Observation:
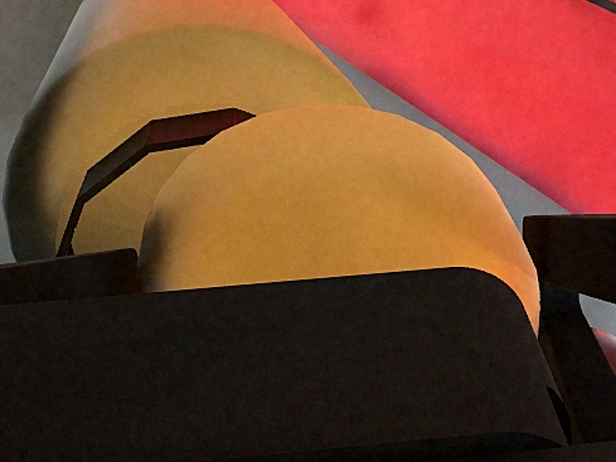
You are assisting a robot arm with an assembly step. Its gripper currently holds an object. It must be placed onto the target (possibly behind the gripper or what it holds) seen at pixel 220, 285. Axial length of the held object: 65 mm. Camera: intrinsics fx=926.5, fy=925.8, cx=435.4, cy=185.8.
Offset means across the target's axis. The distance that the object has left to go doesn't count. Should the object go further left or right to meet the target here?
left
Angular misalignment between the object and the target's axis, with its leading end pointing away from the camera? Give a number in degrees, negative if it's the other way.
-8
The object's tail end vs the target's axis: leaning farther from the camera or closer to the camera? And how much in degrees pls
farther, 8 degrees
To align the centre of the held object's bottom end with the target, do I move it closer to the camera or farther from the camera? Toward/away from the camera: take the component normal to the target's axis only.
farther
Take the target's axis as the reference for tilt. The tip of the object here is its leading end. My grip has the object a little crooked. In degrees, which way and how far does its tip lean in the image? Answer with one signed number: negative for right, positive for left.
-5°
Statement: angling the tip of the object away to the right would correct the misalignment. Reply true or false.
false
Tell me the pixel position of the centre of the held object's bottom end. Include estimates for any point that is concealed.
(333,275)
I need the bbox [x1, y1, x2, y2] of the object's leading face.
[141, 104, 515, 416]
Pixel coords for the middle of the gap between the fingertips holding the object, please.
(335,270)
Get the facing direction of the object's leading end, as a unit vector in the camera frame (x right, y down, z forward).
[-0.13, -0.47, 0.87]
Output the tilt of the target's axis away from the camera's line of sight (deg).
26 degrees
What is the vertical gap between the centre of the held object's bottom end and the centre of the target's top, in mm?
10.5 mm
